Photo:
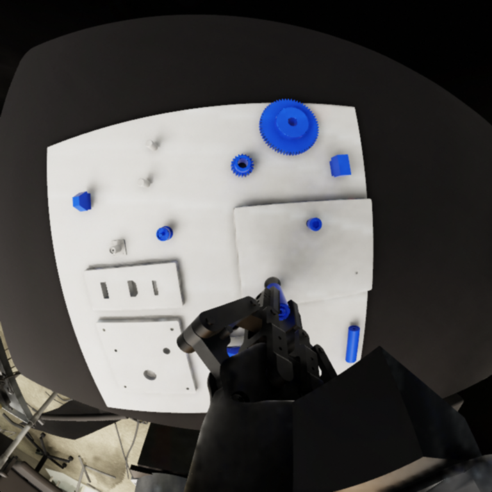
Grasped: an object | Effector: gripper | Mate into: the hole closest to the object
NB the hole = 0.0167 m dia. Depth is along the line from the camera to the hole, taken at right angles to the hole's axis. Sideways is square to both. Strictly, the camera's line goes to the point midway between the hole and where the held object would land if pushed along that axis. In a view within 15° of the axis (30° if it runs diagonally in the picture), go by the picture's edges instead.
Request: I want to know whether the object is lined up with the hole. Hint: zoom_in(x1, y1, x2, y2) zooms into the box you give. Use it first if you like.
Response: zoom_in(230, 250, 330, 350)
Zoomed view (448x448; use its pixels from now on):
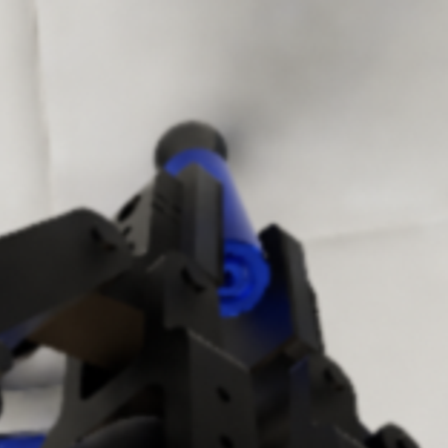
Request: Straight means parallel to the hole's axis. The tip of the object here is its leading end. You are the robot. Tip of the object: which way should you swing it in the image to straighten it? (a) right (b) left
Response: b
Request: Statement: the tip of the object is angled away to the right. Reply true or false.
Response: true
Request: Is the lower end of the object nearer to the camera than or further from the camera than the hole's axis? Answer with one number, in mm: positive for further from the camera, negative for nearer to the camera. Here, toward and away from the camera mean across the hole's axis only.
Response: 4.9
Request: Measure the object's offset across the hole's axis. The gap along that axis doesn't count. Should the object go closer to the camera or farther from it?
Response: Closer
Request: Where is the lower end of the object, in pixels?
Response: [195, 181]
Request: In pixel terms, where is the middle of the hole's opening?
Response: [190, 156]
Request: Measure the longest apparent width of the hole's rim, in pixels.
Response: 74 px
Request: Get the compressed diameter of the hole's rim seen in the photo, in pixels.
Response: 68 px
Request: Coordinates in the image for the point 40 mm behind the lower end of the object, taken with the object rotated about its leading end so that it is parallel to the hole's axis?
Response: [231, 248]
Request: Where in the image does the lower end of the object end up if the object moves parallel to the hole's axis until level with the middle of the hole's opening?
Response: [193, 178]
